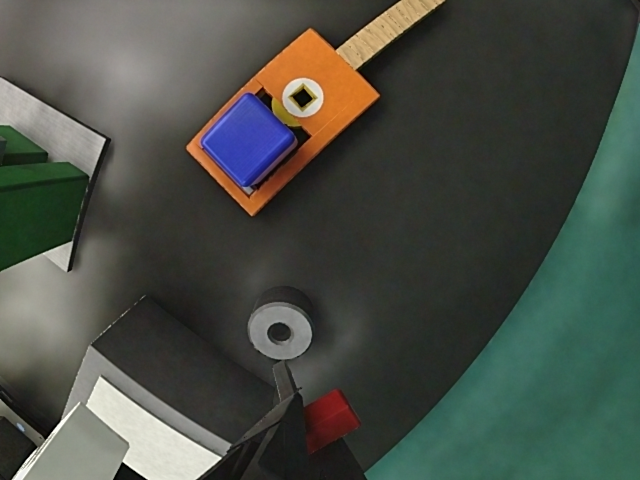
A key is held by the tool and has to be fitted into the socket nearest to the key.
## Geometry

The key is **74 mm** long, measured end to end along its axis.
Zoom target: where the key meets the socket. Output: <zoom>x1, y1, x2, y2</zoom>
<zoom>230, 310, 350, 430</zoom>
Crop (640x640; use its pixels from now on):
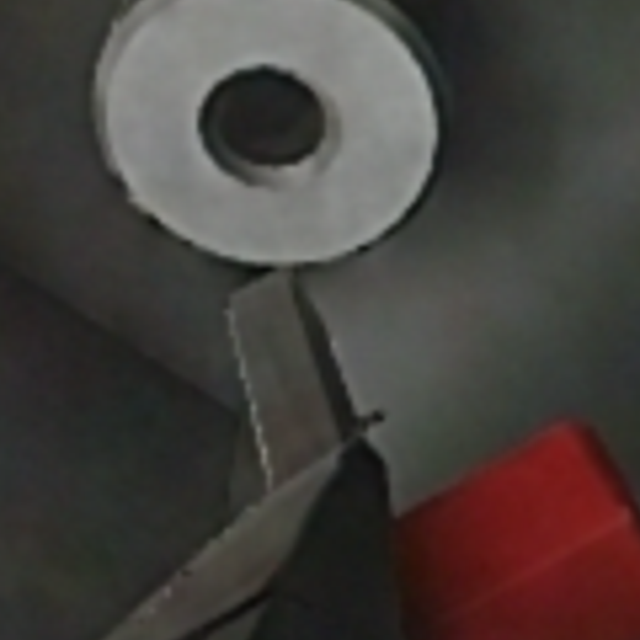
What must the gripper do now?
Tilt the key's back end 10° left and 13° to the far side, pivoting on its leading end. Shift the key 4 mm left and 7 mm to the near side. Then push it straight in.
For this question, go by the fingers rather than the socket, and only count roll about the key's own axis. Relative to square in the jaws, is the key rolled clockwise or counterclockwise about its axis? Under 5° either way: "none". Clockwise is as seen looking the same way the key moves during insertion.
Clockwise
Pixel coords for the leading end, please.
(272, 306)
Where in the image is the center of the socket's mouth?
(269, 128)
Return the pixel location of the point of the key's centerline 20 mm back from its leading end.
(297, 389)
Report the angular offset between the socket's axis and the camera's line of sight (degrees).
31
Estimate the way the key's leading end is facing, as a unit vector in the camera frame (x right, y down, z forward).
[-0.23, -0.05, 0.97]
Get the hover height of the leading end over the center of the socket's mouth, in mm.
26
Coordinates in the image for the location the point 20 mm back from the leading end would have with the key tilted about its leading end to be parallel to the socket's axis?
(256, 420)
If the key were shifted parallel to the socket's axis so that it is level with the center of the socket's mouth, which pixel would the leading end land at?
(290, 182)
